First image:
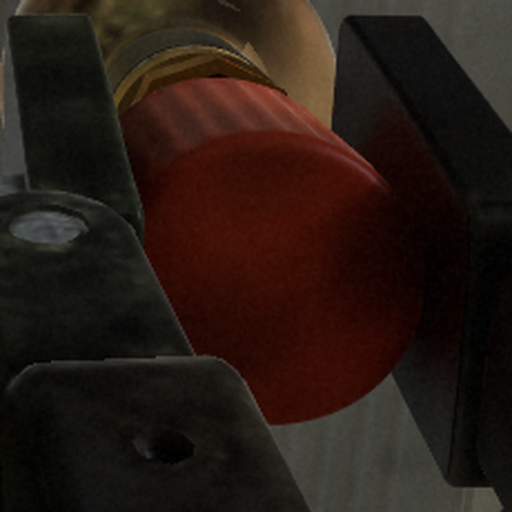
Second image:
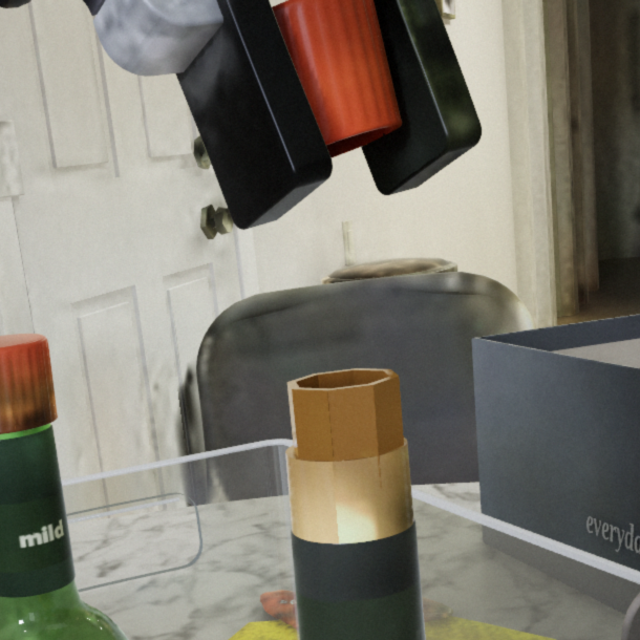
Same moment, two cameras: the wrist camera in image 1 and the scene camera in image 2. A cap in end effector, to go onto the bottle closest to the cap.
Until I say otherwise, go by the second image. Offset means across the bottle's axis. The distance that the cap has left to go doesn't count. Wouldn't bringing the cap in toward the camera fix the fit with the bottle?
Yes
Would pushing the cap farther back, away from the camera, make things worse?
Yes
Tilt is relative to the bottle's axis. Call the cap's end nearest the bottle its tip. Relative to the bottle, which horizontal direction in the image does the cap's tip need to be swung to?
Left
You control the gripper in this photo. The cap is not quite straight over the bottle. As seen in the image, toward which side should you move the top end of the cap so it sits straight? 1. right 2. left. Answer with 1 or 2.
1
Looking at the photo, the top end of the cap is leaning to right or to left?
left
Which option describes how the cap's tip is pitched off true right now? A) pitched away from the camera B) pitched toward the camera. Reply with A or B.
B
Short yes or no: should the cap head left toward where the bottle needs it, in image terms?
Yes
